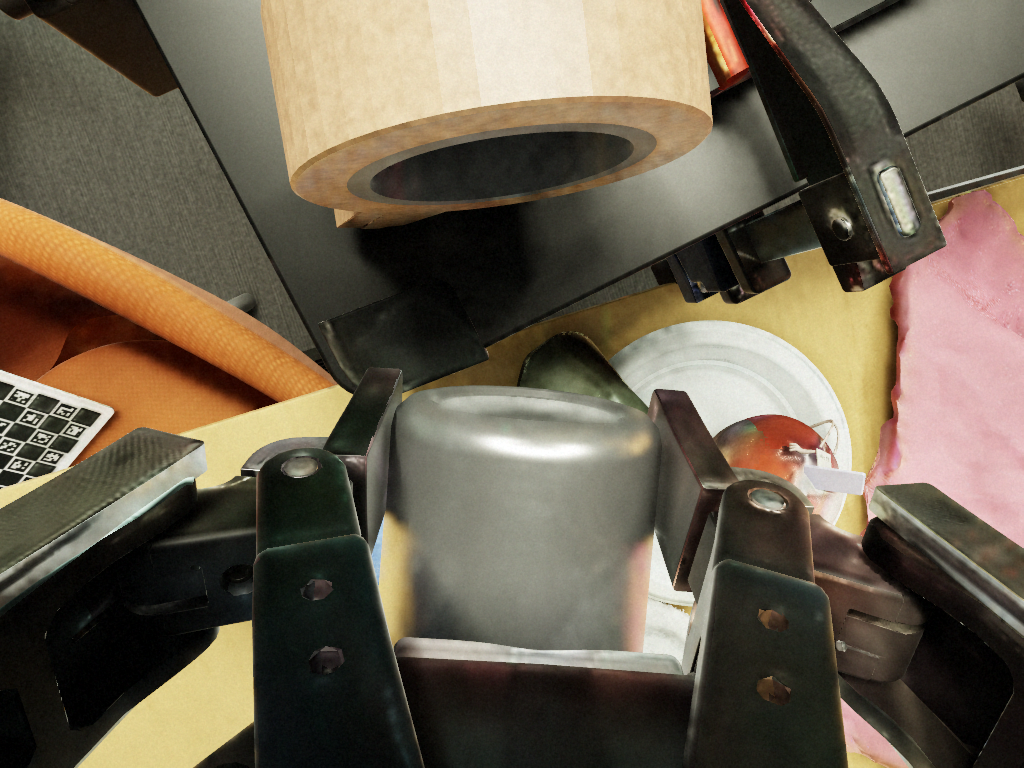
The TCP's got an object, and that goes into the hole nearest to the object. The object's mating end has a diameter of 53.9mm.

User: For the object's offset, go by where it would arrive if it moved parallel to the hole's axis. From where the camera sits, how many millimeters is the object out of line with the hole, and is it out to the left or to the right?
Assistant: 0.9 mm, to the left

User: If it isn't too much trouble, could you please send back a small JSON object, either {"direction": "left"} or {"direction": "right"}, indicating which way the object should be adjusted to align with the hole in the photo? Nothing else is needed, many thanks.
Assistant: {"direction": "right"}

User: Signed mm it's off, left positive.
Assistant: 0.9 mm

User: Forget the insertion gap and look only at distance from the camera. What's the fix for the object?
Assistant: Move it away from the camera.

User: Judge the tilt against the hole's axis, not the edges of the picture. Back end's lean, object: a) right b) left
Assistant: b
